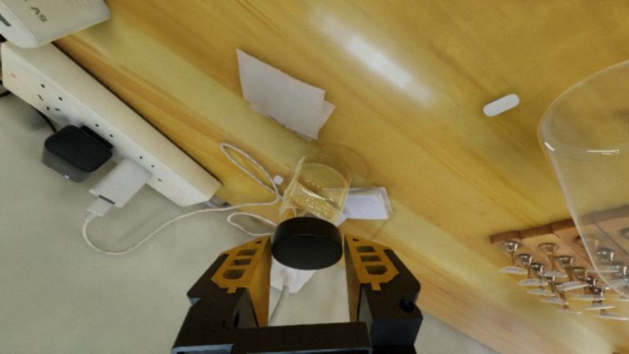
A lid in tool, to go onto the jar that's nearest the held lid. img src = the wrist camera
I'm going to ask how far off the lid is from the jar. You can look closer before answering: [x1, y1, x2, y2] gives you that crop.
[260, 160, 390, 290]
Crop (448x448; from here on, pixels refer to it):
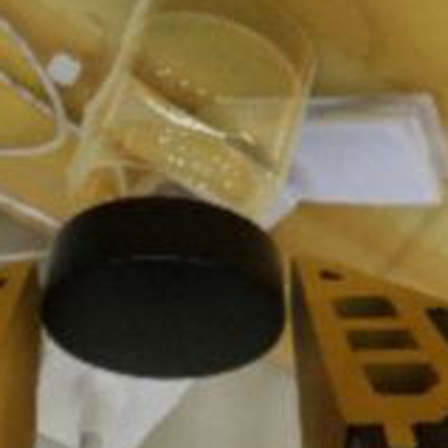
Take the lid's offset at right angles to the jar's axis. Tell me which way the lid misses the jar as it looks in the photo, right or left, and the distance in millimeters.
Right, 4.7 millimeters
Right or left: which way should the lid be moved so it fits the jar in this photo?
left
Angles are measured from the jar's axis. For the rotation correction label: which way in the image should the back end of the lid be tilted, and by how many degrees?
Left, 14.6°
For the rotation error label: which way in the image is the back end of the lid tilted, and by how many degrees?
Right, 14.6°
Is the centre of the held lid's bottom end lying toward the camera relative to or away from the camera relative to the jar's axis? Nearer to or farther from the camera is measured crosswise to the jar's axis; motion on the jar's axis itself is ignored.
toward
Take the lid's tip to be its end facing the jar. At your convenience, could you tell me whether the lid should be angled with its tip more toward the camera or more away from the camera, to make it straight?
Toward
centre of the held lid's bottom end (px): [165, 264]
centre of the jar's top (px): [158, 218]
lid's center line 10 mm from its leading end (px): [164, 308]
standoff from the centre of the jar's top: 11.6 mm
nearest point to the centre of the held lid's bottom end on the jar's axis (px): [141, 265]
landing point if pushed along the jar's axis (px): [182, 216]
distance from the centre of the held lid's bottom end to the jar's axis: 6.7 mm
